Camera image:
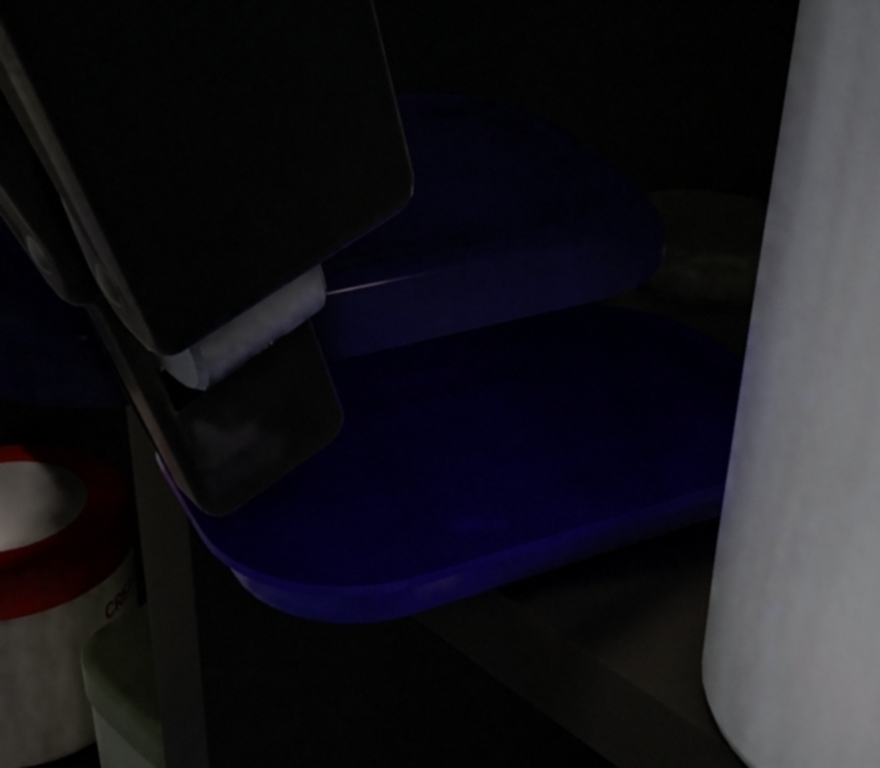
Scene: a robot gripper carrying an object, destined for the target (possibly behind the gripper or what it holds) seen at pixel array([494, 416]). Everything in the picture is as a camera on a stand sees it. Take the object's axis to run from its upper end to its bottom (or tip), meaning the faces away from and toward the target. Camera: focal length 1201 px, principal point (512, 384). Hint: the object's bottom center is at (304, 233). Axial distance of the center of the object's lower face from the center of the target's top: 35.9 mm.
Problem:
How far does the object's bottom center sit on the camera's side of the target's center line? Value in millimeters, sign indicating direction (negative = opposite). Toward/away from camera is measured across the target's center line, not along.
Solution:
6.7
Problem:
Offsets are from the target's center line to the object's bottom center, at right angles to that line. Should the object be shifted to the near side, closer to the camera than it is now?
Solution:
No
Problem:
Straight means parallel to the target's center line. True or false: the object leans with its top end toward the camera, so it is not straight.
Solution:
True
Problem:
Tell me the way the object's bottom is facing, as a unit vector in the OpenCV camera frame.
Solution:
[-0.08, 0.83, 0.56]
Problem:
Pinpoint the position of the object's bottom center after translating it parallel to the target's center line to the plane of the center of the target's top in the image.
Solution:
(310, 434)
